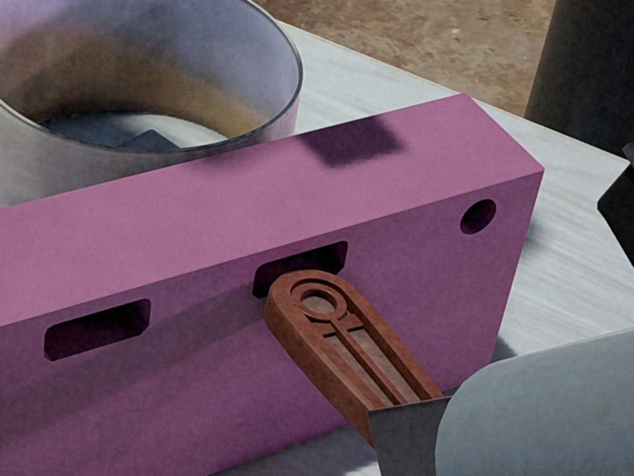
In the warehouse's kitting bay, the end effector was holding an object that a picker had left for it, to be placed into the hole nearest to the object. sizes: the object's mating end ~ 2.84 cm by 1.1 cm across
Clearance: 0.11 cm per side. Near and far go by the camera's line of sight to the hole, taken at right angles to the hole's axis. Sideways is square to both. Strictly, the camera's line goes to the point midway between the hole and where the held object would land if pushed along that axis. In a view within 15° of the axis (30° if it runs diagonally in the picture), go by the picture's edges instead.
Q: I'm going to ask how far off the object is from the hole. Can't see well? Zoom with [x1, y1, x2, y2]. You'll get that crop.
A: [190, 160, 440, 410]
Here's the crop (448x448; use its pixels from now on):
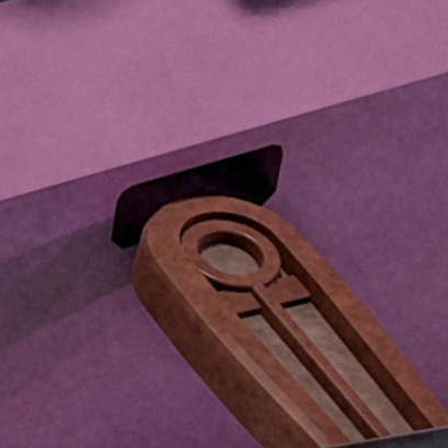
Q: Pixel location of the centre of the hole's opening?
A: [197, 196]
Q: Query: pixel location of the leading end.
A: [178, 217]
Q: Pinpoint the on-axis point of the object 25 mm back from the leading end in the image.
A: [262, 317]
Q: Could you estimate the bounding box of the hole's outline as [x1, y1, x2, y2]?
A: [111, 145, 282, 245]
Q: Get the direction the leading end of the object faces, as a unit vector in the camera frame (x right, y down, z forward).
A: [-0.52, -0.59, 0.61]
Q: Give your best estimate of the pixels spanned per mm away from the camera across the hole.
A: 3.9
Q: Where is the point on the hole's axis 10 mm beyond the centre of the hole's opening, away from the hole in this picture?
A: [230, 235]
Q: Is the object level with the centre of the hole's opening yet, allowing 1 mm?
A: yes
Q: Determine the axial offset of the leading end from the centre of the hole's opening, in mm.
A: 0.2
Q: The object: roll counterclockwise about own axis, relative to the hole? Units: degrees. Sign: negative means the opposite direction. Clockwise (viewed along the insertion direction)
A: -7
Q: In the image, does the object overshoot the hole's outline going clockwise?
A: Yes.
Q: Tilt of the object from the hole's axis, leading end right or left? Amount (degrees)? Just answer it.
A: 0°
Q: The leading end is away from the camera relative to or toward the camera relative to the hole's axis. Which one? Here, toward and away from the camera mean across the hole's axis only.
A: away
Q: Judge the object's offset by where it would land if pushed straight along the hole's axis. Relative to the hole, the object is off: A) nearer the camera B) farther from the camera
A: B
